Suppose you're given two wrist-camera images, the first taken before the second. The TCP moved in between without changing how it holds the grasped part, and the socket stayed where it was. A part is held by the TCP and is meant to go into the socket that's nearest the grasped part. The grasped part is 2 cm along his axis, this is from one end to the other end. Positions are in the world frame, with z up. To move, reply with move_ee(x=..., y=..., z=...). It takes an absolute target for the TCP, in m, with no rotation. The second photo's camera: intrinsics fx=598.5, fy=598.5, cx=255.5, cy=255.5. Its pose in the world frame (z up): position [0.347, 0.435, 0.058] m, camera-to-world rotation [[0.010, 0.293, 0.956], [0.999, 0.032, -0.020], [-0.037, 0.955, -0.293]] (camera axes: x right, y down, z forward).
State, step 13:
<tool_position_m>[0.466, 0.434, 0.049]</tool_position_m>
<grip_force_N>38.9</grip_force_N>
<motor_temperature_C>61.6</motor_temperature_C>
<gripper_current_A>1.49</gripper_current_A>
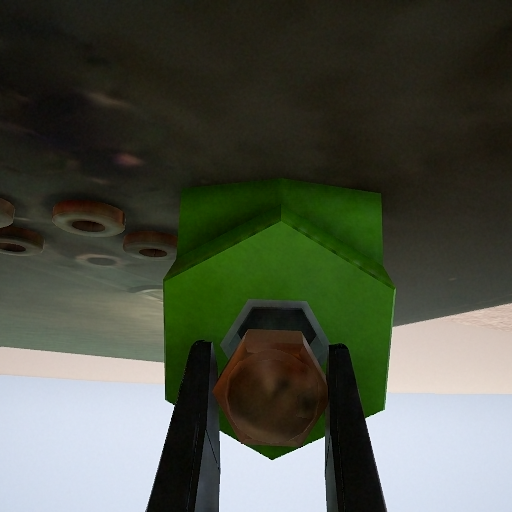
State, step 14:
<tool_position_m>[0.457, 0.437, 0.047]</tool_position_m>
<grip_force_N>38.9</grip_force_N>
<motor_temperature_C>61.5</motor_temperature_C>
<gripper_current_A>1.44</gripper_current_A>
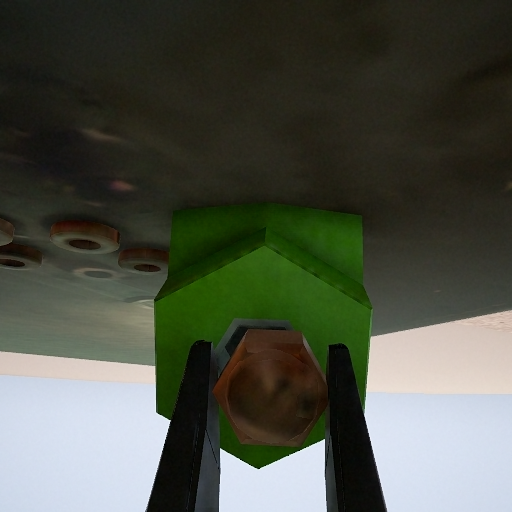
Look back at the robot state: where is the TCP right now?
[0.457, 0.437, 0.047]
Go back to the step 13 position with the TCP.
move_ee(x=0.466, y=0.434, z=0.049)
